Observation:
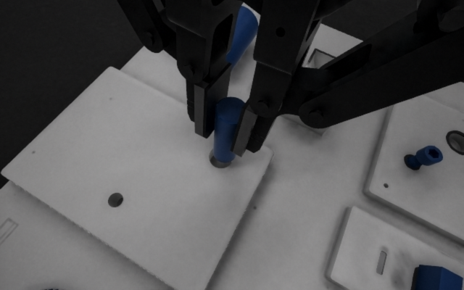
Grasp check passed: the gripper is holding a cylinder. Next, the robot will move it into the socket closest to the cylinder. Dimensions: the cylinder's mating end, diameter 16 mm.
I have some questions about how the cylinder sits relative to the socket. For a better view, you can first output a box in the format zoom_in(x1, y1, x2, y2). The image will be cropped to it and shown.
zoom_in(180, 90, 280, 190)
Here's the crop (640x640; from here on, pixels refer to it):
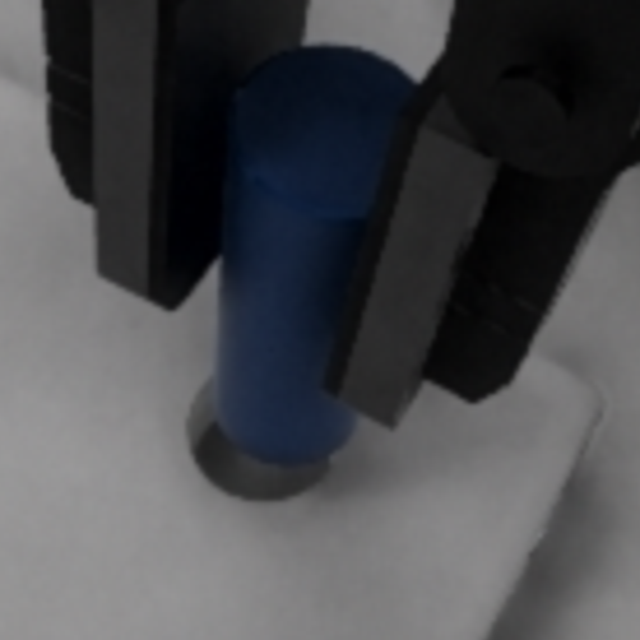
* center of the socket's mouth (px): (264, 428)
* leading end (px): (287, 398)
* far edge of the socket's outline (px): (269, 358)
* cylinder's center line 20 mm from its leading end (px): (302, 309)
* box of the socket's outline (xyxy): [188, 358, 340, 501]
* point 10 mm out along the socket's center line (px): (266, 394)
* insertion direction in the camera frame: [-0.06, 0.40, 0.91]
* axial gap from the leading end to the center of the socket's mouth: 7.9 mm
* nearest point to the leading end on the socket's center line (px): (265, 402)
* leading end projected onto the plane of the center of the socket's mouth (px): (285, 424)
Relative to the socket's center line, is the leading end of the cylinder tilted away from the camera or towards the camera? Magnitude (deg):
3° towards
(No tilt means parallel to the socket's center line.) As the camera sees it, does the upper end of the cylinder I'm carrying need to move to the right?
No
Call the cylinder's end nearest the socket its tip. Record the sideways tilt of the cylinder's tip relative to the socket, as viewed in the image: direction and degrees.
Left, 2°
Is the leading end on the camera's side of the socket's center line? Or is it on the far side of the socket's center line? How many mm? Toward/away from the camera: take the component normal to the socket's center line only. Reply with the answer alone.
0.6 mm to the far side
